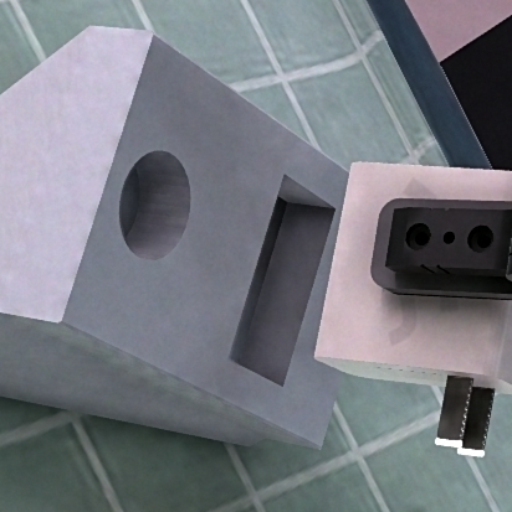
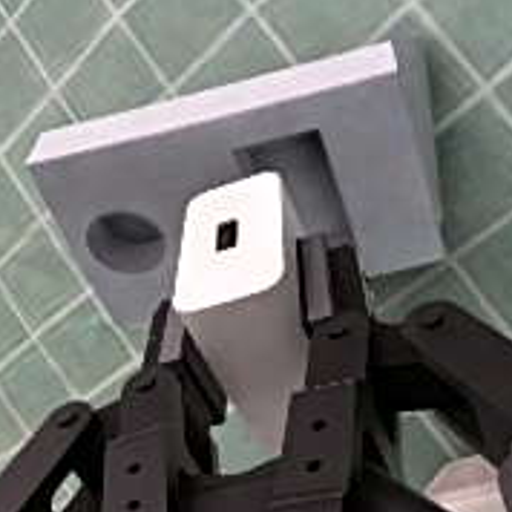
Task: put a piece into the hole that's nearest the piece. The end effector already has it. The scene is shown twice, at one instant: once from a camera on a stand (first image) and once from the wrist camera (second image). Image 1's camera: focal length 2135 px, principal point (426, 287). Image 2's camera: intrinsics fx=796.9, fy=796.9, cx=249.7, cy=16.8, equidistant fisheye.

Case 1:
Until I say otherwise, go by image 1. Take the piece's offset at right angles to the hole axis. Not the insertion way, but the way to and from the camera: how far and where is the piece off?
7.1 mm too close to the camera
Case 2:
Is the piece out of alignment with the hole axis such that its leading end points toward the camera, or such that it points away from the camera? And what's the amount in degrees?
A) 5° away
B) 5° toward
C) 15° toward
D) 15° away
B
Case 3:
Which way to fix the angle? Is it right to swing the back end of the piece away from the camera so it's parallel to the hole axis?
no
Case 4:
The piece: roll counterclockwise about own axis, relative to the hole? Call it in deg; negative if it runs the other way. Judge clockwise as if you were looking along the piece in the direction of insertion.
4
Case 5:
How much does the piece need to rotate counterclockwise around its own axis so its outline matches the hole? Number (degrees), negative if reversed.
-4
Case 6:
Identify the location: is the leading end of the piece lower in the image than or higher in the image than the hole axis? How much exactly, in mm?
higher, 5.4 mm
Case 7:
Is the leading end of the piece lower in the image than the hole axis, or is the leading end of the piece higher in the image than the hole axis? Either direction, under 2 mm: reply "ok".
higher
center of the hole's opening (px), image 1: (283, 281)
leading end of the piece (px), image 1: (348, 270)
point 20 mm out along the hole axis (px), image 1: (347, 291)
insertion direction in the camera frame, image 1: [-0.84, -0.13, 0.52]
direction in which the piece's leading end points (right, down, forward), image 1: [-0.89, -0.08, 0.45]
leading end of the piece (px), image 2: (267, 253)
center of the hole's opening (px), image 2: (299, 205)
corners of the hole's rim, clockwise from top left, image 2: (231, 149), (318, 127), (360, 255), (281, 273)
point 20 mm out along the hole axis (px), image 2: (299, 247)
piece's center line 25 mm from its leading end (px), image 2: (267, 310)
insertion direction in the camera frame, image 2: [0.05, -0.39, 0.92]
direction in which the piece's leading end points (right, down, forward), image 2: [0.01, -0.31, 0.95]
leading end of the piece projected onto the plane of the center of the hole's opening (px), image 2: (269, 202)
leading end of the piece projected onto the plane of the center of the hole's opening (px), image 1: (270, 258)
